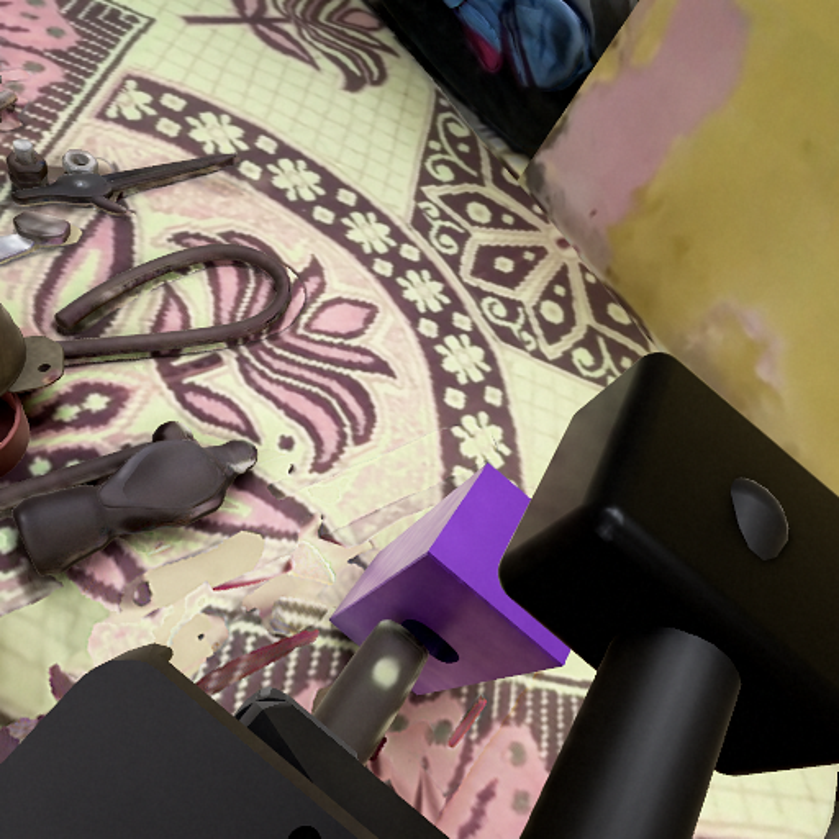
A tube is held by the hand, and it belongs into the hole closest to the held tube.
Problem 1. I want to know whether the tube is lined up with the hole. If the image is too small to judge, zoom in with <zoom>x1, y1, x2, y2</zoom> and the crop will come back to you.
<zoom>300, 540, 520, 760</zoom>
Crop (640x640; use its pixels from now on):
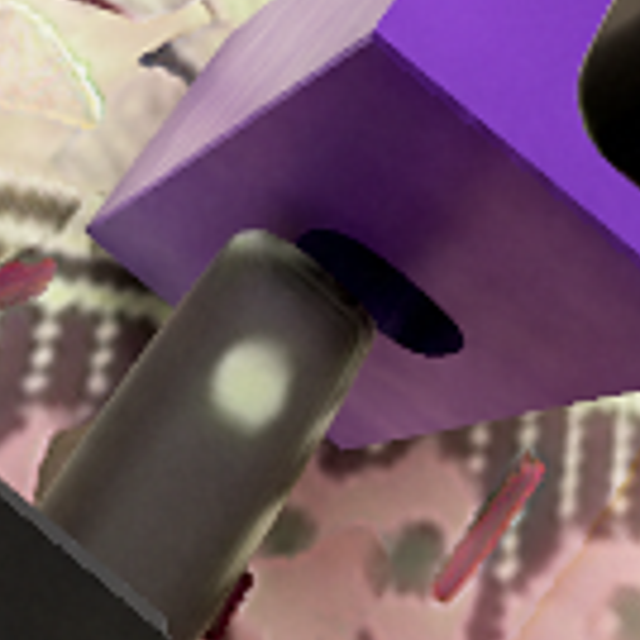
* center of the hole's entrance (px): (377,293)
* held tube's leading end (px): (306,280)
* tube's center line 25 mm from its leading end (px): (169,493)
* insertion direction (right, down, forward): [0.52, -0.61, 0.60]
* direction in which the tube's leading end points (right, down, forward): [0.53, -0.62, 0.58]
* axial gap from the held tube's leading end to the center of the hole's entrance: 3.2 mm
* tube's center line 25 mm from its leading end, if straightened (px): (171,493)
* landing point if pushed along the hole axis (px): (322,255)
